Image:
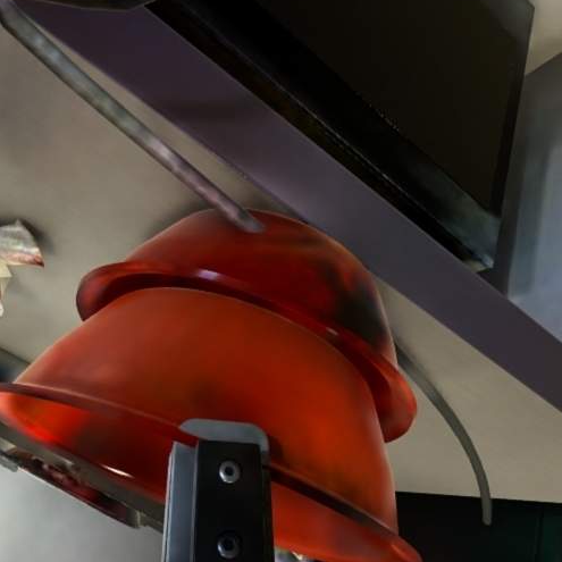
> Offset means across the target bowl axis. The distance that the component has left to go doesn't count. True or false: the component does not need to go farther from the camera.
False
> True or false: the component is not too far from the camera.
True
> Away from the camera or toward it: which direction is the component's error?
Toward the camera.
